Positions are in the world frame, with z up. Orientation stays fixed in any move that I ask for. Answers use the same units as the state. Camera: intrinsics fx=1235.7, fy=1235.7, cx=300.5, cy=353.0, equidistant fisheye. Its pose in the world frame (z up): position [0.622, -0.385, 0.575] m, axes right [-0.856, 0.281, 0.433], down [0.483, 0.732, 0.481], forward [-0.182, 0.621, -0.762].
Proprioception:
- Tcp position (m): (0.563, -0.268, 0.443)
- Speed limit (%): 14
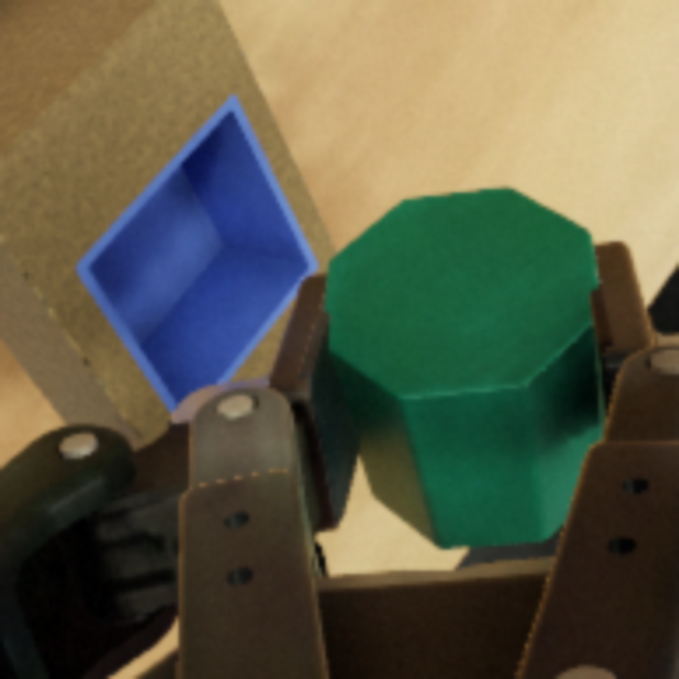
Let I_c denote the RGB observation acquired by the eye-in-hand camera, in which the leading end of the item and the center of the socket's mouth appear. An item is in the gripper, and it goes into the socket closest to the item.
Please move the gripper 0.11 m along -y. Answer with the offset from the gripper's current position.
(0.000, -0.110, 0.000)
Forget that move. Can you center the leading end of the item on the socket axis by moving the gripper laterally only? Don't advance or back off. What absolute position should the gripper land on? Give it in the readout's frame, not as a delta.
(0.564, -0.269, 0.443)
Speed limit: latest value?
14%
